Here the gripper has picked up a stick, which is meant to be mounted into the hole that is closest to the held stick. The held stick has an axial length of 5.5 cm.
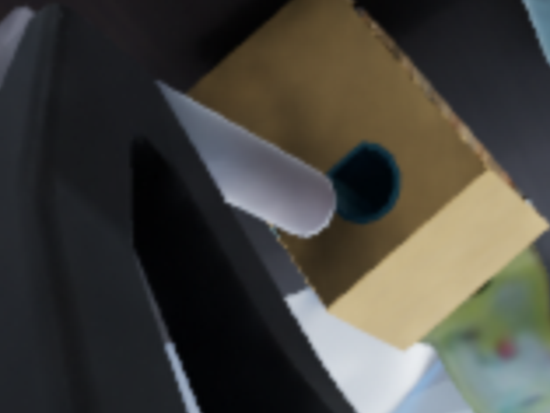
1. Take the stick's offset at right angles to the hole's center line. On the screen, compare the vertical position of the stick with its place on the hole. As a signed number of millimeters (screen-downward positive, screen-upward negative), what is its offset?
+6 mm

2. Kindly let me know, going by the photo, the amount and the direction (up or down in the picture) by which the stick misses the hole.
Down, 6 mm

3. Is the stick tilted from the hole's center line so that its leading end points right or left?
right

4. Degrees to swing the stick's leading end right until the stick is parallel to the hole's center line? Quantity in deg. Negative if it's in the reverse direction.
-5.8

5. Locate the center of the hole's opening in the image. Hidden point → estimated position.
(362, 182)

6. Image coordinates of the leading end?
(307, 202)

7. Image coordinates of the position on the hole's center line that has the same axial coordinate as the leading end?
(320, 150)

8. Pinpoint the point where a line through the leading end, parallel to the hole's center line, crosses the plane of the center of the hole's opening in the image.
(350, 231)

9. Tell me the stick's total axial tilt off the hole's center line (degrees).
5.8
